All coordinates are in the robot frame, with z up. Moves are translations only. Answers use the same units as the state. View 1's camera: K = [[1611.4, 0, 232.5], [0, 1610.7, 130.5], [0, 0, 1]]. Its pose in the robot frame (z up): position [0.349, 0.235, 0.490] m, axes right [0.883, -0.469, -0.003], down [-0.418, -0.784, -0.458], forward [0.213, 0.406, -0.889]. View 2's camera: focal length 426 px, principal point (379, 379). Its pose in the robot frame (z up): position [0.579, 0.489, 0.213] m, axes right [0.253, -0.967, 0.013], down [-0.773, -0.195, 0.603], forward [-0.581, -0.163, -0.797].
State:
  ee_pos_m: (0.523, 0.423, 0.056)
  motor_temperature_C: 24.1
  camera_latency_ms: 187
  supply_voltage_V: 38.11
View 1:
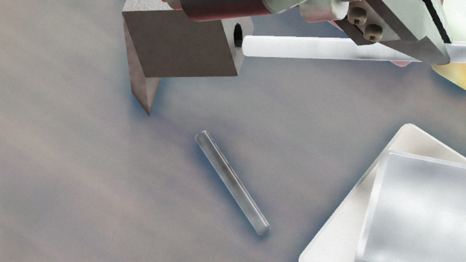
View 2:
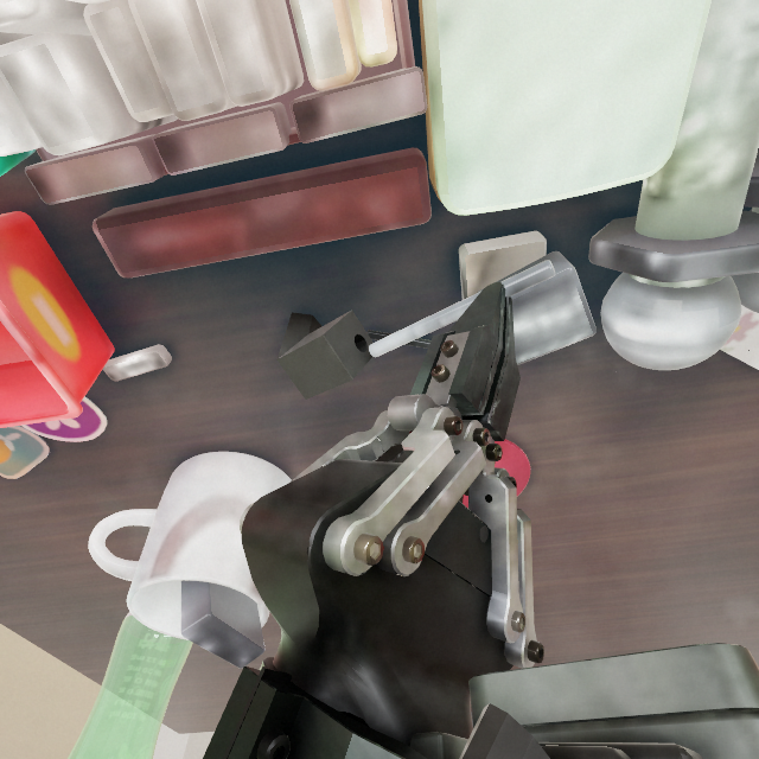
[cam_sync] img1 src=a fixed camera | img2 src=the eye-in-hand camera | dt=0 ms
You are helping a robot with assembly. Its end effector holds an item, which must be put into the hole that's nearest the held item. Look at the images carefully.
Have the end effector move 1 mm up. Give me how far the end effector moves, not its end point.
(0.000, 0.000, 0.001)
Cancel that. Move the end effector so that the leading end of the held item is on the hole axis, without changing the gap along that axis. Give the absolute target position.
(0.527, 0.427, 0.054)
